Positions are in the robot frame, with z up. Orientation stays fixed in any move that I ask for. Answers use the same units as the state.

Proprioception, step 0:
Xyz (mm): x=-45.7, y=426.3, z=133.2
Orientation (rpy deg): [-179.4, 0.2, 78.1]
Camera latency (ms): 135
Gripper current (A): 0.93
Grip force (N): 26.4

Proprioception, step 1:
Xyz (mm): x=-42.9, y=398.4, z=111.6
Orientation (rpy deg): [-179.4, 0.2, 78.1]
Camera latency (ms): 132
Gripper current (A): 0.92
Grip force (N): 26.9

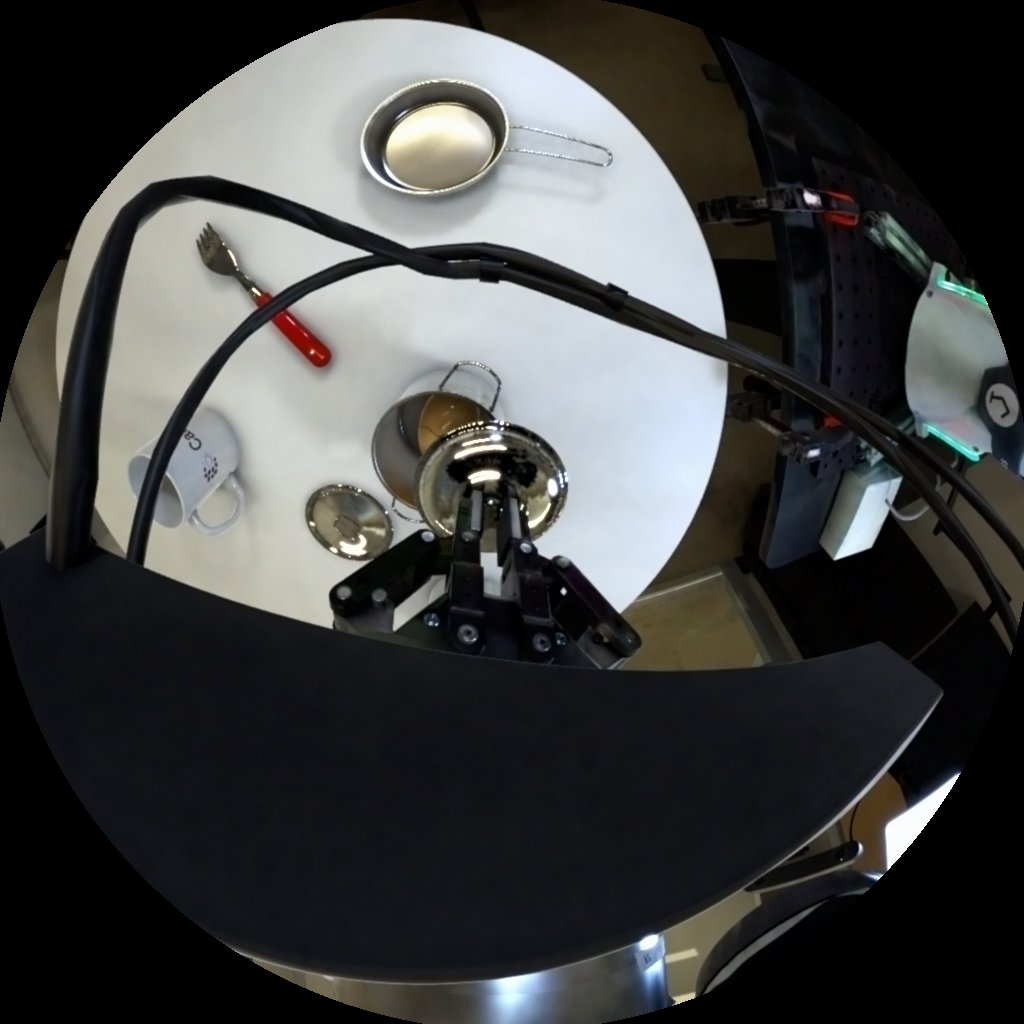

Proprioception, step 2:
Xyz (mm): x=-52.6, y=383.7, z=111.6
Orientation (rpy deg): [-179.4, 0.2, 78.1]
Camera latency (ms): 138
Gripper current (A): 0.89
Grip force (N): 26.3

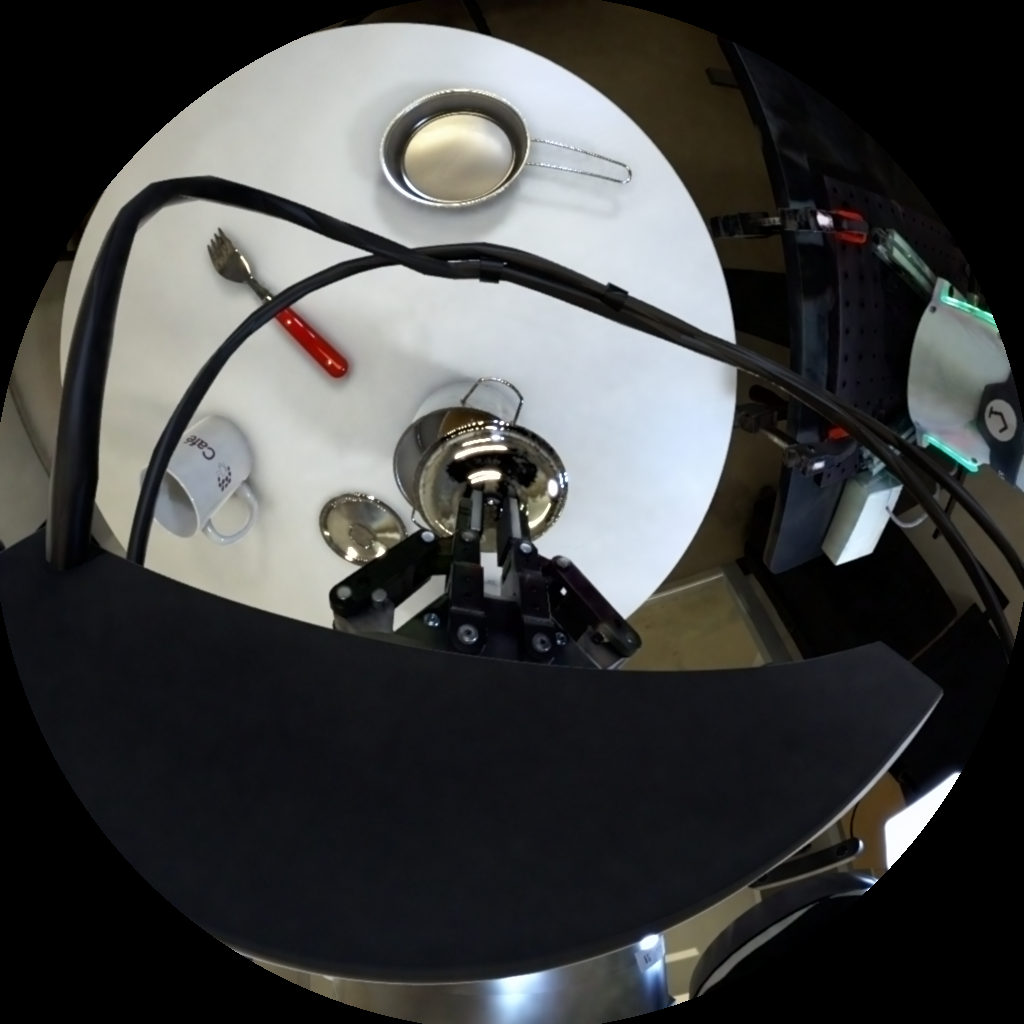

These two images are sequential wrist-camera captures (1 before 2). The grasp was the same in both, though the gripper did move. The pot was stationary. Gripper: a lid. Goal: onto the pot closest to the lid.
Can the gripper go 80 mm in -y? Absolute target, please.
x=-52.6, y=303.7, z=111.6
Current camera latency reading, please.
138 ms
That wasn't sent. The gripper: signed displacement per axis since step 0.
x=-6.9, y=-42.6, z=-21.6
